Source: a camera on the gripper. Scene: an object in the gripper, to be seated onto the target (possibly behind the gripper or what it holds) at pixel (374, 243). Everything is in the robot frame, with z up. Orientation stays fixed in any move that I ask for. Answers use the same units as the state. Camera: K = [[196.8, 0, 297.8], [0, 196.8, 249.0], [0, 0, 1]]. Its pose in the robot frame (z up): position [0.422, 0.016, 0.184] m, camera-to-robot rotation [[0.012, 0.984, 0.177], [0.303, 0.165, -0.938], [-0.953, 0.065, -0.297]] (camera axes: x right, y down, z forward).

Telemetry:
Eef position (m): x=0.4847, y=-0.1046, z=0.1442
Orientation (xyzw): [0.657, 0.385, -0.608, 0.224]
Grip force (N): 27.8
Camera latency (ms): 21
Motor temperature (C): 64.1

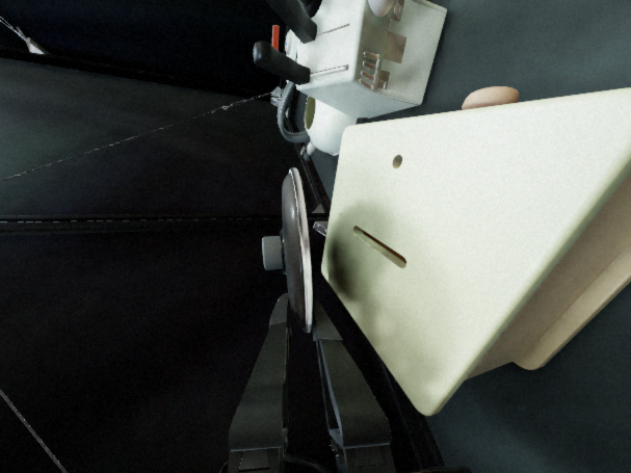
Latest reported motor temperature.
64.1 C
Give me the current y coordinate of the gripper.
-0.1046 m
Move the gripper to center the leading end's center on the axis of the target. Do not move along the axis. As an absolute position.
x=0.4773, y=-0.0734, z=0.1442
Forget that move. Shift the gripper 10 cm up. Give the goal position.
x=0.4847, y=-0.1046, z=0.2442
